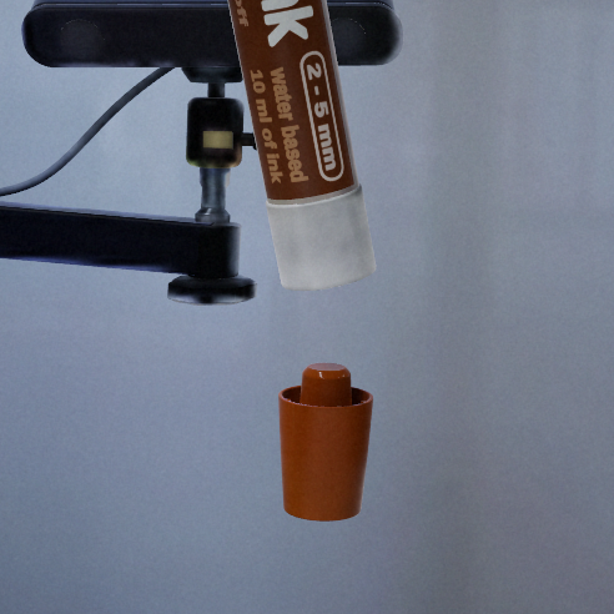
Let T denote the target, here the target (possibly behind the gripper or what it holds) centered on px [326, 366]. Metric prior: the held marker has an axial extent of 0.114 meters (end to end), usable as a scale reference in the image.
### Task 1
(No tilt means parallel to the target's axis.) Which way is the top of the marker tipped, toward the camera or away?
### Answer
toward
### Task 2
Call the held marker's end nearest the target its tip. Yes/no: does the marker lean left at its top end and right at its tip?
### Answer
yes
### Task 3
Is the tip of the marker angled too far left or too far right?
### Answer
Too far right
